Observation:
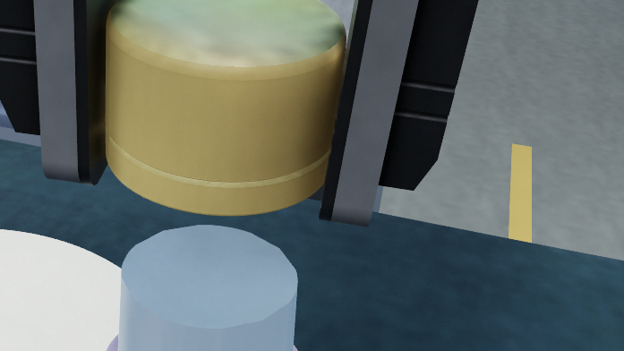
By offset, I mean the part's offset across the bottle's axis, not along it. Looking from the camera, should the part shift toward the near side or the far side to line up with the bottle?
Near side
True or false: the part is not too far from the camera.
False
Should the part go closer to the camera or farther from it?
Closer
